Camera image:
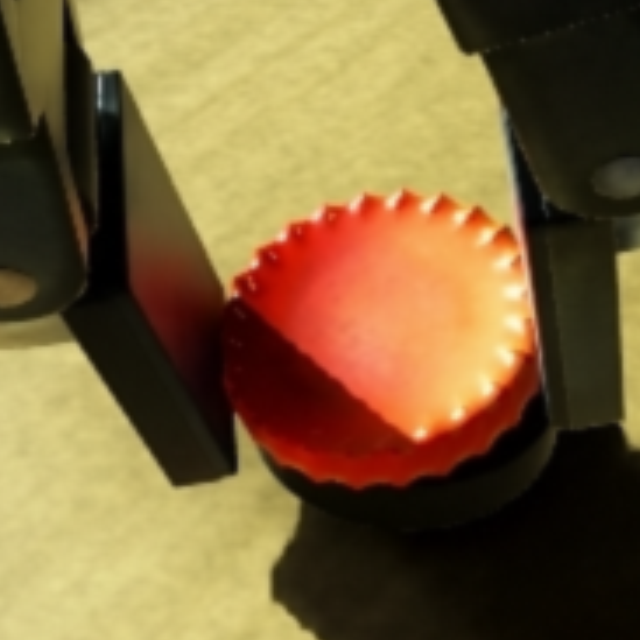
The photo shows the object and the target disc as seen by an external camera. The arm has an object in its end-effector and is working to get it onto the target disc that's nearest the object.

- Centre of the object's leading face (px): x=387, y=353
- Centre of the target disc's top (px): x=404, y=371
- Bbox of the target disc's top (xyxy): [247, 270, 560, 486]
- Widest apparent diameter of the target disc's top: 313 px
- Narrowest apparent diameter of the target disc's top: 214 px
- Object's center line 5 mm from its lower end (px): x=378, y=322
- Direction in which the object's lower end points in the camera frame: [0.21, 0.55, 0.81]
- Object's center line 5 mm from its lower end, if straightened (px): x=388, y=315
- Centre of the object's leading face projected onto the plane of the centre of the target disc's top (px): x=387, y=398
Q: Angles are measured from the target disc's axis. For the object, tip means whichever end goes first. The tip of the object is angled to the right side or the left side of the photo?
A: It is angled to the right side.
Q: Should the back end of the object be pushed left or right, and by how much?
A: Right, 11°
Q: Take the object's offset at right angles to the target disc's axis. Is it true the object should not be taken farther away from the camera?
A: No
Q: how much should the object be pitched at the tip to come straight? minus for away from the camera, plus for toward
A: +11°
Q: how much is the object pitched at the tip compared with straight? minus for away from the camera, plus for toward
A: -11°
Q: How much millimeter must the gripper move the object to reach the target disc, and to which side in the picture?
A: 2 mm to the right
